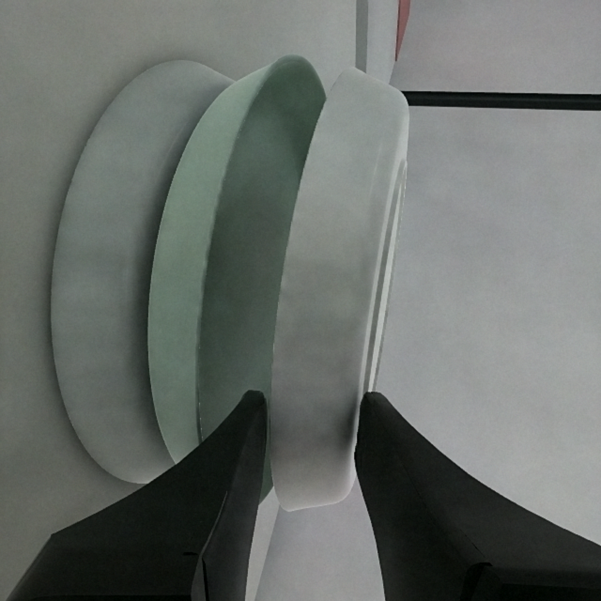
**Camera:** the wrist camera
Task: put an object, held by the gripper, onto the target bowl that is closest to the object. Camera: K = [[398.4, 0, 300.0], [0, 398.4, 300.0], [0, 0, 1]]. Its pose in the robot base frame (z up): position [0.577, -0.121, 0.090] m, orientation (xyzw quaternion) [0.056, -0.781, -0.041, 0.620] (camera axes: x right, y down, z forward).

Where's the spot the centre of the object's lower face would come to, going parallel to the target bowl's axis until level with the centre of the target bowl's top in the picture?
[302, 290]

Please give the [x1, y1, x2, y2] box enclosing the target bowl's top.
[197, 53, 336, 517]

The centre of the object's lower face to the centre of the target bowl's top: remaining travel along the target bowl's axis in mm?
16.7 mm

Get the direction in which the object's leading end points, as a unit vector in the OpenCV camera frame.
[-0.96, -0.15, 0.24]

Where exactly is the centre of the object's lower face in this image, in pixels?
[336, 294]

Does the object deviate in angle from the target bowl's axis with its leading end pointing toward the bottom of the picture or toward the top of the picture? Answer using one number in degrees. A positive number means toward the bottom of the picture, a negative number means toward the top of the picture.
-1

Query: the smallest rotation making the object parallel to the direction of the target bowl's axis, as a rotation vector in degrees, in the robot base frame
[1, -1, 0]

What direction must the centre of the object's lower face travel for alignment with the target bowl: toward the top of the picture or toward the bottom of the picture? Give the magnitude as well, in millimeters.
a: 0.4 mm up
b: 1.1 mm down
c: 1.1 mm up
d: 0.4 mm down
b

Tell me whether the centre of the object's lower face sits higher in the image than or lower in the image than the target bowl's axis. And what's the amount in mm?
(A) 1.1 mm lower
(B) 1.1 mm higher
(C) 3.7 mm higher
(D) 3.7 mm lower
B

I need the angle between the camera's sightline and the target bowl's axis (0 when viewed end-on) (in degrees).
76 degrees

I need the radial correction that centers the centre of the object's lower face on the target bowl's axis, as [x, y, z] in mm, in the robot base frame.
[9.4, 1.4, 0.0]

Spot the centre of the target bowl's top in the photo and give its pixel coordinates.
[297, 292]

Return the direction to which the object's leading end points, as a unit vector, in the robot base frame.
[-0.01, -0.01, -1.00]

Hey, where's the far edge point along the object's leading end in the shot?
[356, 298]

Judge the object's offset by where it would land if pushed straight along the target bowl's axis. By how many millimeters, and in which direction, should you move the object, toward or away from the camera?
9.4 mm toward the camera

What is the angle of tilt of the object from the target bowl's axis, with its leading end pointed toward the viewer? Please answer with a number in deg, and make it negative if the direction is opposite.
-1

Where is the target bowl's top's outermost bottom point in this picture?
[271, 491]
